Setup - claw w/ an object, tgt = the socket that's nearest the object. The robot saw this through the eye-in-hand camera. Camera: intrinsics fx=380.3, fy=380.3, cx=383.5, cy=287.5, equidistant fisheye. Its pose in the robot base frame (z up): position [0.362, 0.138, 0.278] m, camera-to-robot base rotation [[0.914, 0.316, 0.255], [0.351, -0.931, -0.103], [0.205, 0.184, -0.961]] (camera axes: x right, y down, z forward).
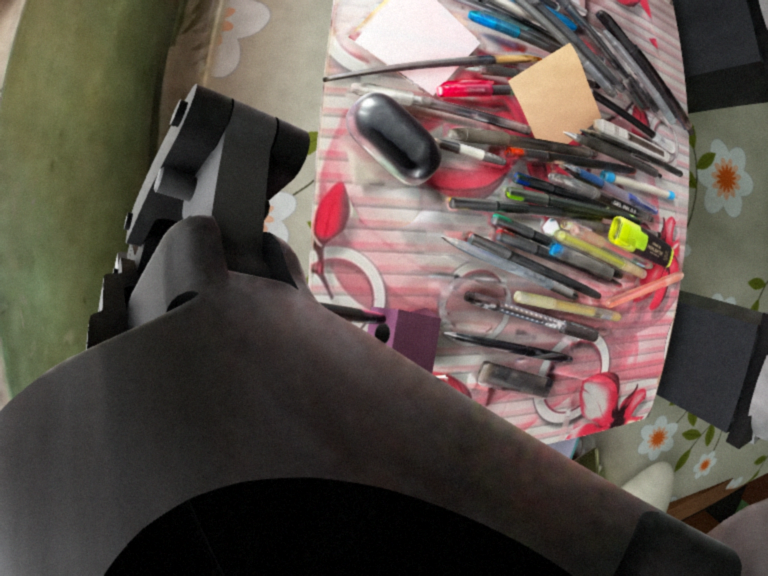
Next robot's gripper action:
Tilt the object's tail end 2° toward the top of the picture and 4° further from the camera, pivoting on its leading end. Shift the object 10 mm toward the bottom of the picture. Then push it straight in.

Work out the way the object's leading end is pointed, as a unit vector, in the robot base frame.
[0.84, 0.02, -0.54]

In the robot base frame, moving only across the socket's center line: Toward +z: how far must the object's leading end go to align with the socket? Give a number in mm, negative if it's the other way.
3

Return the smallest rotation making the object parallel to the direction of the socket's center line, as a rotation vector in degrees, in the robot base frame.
[-1, -4, -1]

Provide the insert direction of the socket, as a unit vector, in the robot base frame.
[0.88, 0.00, -0.47]

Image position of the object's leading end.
(383, 319)

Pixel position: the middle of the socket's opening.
(382, 334)

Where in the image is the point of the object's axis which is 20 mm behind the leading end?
(361, 316)

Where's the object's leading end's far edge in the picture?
(379, 318)

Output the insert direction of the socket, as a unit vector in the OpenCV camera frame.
[0.71, 0.19, 0.68]

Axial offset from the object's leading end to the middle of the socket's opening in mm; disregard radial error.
1 mm

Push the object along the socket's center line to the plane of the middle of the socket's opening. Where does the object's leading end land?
(383, 319)

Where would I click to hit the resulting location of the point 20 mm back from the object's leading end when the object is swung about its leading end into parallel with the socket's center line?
(359, 314)
